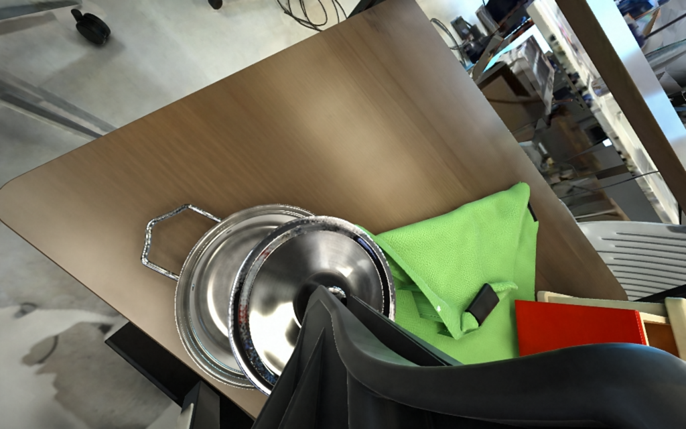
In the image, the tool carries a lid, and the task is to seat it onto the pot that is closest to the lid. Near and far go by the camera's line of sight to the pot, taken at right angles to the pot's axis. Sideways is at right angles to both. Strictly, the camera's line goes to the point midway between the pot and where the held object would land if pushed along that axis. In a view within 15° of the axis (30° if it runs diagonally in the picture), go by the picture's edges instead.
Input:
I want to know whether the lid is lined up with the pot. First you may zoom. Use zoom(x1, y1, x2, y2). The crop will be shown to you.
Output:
zoom(20, 39, 410, 429)
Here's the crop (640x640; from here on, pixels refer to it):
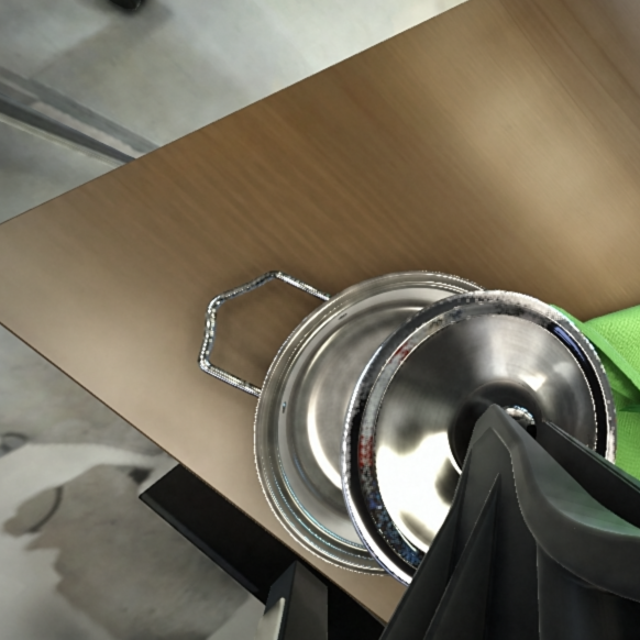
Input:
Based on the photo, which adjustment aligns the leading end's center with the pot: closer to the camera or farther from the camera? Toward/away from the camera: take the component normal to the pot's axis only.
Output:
closer
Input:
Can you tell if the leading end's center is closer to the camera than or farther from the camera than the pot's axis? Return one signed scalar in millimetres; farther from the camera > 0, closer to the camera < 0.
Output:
23.7
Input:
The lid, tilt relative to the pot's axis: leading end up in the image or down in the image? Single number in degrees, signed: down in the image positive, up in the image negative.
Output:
0
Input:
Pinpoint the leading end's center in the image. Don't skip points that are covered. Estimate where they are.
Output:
(498, 430)
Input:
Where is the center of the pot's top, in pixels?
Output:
(427, 408)
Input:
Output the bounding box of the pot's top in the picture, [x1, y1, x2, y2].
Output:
[254, 270, 552, 576]
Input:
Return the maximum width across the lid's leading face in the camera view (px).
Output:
313
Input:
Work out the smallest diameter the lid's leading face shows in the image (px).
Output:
269
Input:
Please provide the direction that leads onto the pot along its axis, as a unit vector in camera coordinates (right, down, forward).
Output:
[-0.45, 0.22, 0.87]
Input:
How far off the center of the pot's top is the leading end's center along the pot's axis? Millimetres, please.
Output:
Hard to tell from nearly end-on: roughly 6 to 21 mm. A look from the side would help.
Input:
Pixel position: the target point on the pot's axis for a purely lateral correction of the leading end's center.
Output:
(433, 410)
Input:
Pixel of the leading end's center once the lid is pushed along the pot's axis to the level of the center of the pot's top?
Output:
(488, 427)
